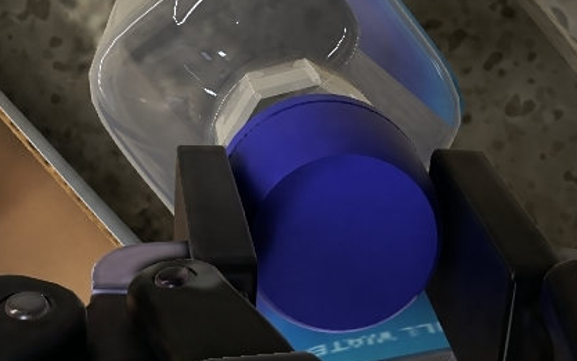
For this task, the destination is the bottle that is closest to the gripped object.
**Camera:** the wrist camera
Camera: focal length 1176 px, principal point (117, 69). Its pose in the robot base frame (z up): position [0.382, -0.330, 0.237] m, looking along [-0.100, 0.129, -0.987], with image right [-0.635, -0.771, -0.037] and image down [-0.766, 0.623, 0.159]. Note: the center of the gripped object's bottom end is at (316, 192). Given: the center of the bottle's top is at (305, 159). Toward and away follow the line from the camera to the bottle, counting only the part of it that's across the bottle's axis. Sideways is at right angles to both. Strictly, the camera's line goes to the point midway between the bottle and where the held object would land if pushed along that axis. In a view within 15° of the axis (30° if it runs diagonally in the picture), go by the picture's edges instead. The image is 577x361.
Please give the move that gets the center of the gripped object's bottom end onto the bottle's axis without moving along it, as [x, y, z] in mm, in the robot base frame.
[4.3, -1.7, 0.0]

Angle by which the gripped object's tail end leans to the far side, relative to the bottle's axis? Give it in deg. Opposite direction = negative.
4.0

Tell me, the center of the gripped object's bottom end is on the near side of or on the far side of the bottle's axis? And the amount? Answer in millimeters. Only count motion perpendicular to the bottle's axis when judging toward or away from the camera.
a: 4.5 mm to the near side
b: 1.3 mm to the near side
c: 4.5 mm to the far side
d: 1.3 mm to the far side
c

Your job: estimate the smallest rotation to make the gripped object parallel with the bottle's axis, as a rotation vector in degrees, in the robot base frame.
[0, 4, 0]

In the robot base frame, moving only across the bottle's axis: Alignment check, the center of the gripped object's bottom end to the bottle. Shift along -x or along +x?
+x

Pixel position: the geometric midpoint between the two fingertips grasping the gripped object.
(323, 209)

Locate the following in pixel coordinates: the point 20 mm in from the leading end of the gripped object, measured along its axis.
(341, 240)

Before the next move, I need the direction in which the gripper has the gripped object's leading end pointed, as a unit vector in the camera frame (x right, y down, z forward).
[0.00, -0.22, 0.98]

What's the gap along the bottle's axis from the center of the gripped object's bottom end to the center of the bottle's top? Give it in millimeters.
3.5 mm

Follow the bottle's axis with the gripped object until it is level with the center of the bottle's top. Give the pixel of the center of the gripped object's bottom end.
(313, 186)
